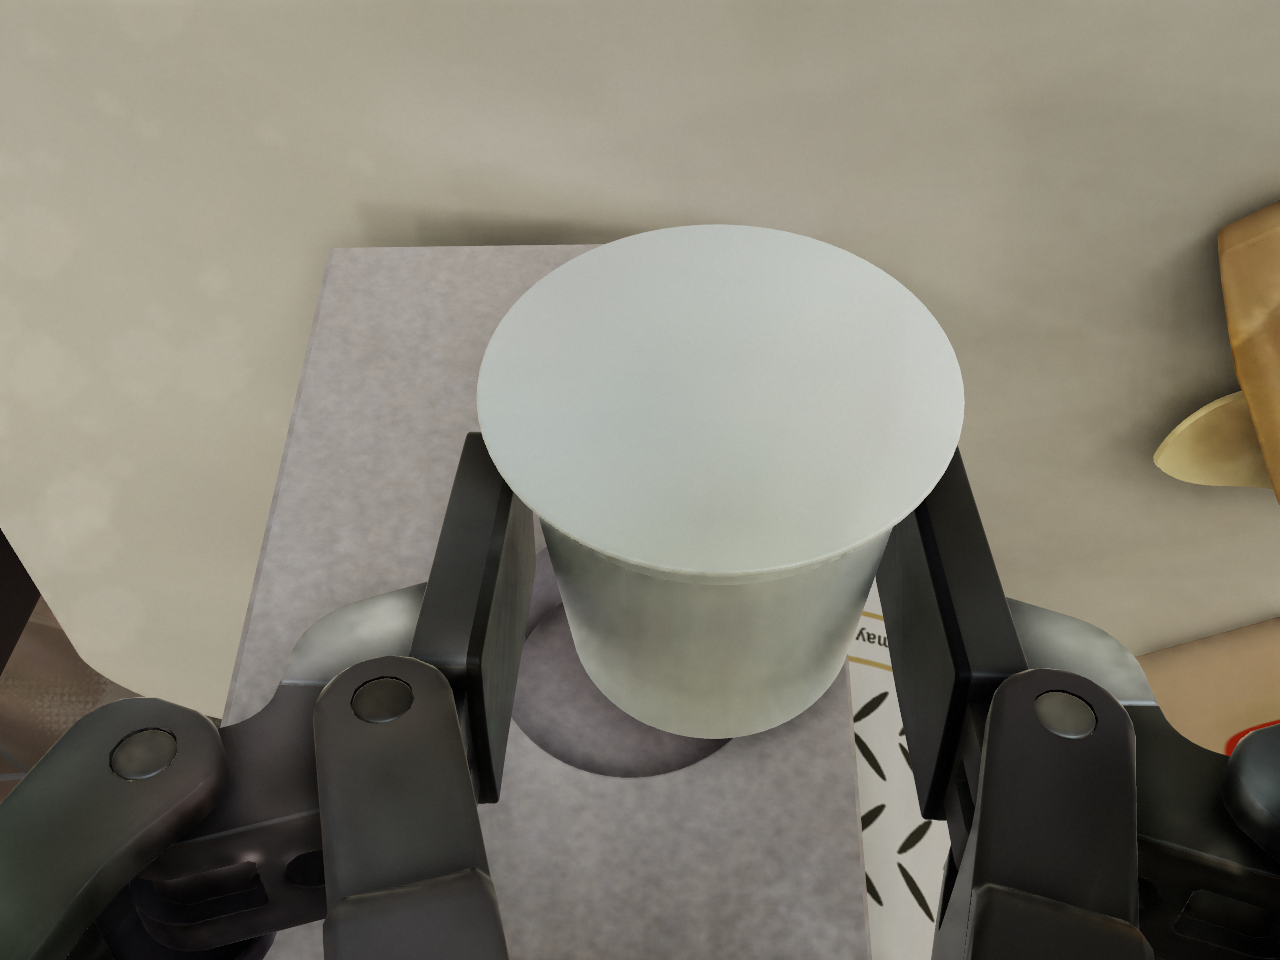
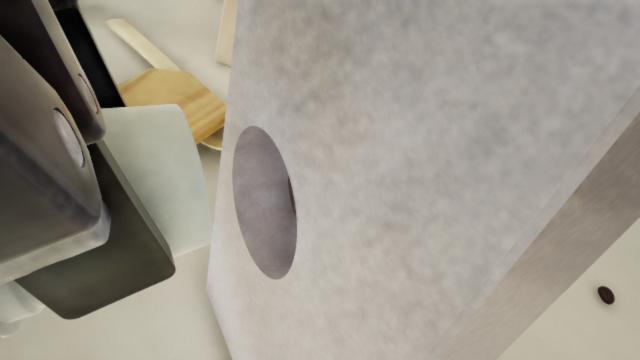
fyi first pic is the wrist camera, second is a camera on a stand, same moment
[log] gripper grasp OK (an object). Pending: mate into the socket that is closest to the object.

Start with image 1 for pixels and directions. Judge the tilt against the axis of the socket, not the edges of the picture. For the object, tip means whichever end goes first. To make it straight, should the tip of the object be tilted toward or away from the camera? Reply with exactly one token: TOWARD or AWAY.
AWAY
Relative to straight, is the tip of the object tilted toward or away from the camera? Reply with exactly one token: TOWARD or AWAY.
TOWARD
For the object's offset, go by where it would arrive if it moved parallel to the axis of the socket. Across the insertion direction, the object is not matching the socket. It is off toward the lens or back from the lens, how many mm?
Toward the lens, 3.9 mm.
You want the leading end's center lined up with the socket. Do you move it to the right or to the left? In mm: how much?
left, 11.1 mm
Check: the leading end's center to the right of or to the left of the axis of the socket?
right
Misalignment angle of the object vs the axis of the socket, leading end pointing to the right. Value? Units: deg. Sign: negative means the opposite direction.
-1
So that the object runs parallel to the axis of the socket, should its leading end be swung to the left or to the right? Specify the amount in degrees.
right, 1°
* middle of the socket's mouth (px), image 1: (632, 639)
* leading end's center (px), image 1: (710, 613)
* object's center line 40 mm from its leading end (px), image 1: (717, 405)
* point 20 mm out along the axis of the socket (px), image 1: (625, 573)
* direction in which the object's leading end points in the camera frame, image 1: [0.03, 0.64, 0.77]
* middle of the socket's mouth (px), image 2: (259, 203)
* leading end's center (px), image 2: (191, 175)
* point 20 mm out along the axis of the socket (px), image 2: (184, 217)
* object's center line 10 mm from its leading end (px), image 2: (151, 183)
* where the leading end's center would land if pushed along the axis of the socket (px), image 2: (246, 168)
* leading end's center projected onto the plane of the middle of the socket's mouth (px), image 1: (710, 660)
